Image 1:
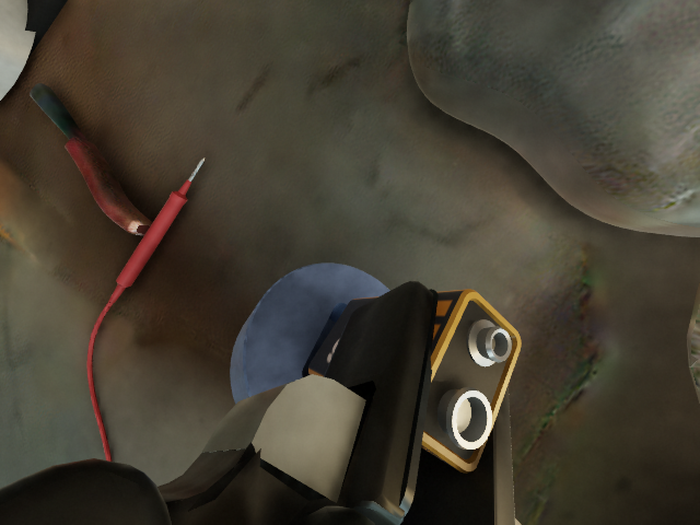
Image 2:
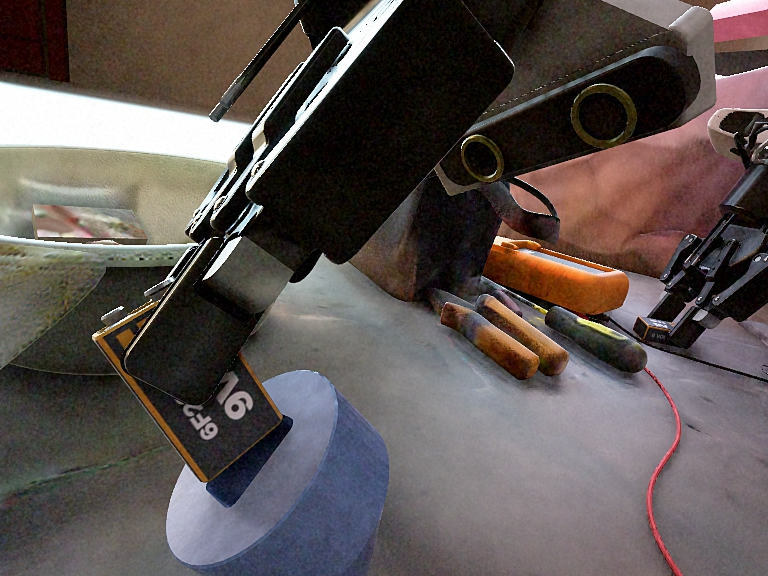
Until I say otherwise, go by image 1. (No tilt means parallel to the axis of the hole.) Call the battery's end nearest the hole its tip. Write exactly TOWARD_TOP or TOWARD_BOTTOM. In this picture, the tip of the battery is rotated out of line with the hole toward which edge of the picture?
TOWARD_TOP

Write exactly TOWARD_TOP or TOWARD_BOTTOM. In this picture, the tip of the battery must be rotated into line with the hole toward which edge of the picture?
TOWARD_BOTTOM

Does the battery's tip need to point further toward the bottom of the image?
Yes

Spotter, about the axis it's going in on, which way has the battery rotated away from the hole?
Clockwise

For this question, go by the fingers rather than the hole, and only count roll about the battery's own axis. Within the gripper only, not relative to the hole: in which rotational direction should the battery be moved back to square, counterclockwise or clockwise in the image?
Clockwise

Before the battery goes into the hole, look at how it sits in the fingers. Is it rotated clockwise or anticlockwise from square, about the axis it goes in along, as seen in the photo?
It's rotated anticlockwise from square.

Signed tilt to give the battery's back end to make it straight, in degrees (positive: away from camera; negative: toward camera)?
+6°

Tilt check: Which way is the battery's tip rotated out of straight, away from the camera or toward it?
The tip is rotated 6° away from the camera.
